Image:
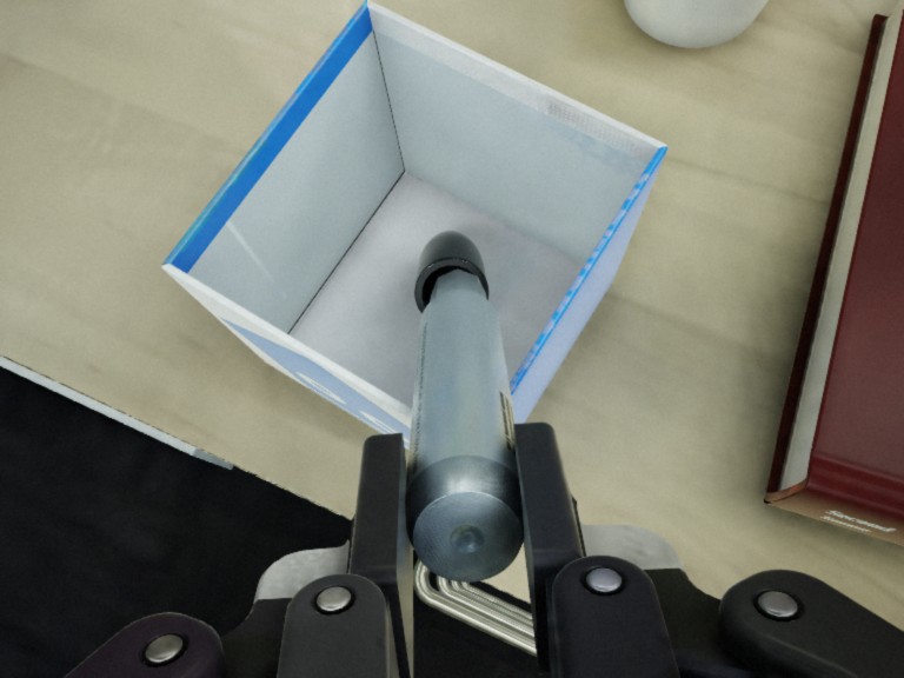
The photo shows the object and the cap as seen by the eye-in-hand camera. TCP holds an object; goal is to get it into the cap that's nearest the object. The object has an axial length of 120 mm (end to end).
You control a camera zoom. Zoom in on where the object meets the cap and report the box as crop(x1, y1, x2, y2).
crop(390, 230, 550, 390)
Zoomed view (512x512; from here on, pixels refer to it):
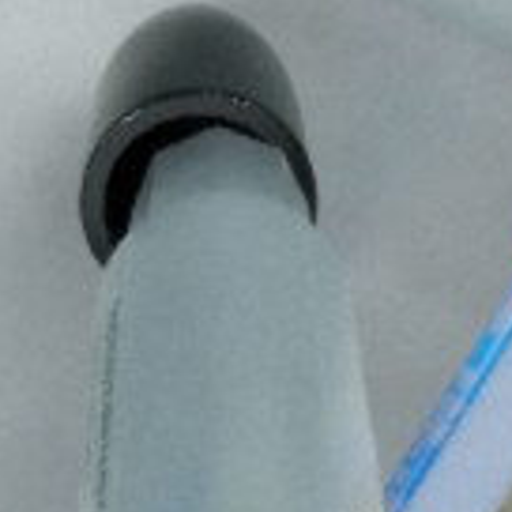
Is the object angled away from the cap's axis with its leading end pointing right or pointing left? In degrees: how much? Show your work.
Leading end at (219, 211)
50 mm back along its center line: (225, 433)
If it were straight, that would be at (232, 423)
The difference has a component of 7.8 px left
At about 13.48 px/mm, that's 7.8 / 13.48 = 0.6 mm
Its tail end leans asin(0.6 / 50) = 1° that way, so its leading end points right
Answer: Right, 1 degree
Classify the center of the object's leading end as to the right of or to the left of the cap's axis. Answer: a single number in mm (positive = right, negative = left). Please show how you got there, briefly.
Leading end at (219, 211), cap at (199, 207)
Gap along the axis ≈ 0.6 mm
Pushed straight in, it lands at (219, 209)
Its miss has a component of 20.3 px right
Scale that way ≈ 10.8 px/mm
Offset = 20.3 / 10.8 = 1.9 mm
Answer: 1.9
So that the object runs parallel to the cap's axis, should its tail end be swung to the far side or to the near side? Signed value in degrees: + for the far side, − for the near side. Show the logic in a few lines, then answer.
Leading end at (219, 211)
50 mm back along its center line: (225, 433)
If it were straight, that would be at (232, 423)
The difference has a component of 9.5 px to the far side
At about 12.39 px/mm, that's 9.5 / 12.39 = 0.8 mm
Its tail end leans asin(0.8 / 50) = 1° that way, so its leading end points to the near side
Answer: -1
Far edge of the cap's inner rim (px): (203, 298)
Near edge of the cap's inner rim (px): (194, 113)
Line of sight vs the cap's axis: 18 degrees
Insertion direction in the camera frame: [-0.01, -0.37, 0.93]
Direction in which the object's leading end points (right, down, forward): [0.00, -0.38, 0.92]
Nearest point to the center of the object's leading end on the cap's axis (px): (199, 209)
